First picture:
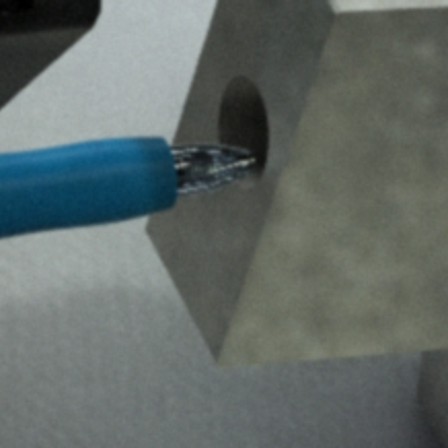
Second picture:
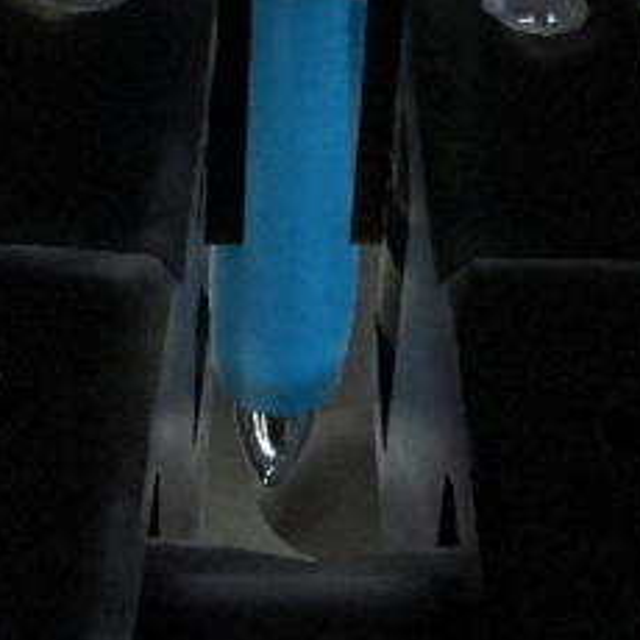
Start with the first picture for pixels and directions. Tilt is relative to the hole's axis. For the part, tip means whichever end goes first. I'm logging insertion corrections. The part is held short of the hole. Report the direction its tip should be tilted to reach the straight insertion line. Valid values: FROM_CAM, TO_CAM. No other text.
FROM_CAM
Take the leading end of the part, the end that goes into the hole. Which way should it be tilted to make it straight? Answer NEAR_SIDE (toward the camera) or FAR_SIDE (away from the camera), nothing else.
FAR_SIDE
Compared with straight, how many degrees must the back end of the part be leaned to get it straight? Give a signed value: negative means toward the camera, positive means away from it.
-5°
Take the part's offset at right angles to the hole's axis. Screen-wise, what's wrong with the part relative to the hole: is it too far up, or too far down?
It's too far down on the screen.
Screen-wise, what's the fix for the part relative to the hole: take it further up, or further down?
Take it further up on the screen.
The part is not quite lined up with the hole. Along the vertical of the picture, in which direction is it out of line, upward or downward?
Downward
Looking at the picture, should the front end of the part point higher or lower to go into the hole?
lower
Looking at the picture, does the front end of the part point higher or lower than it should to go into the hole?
higher
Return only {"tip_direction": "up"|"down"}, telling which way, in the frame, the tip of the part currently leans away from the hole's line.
{"tip_direction": "up"}
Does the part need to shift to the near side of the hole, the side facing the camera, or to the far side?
far
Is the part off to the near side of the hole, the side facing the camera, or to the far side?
near
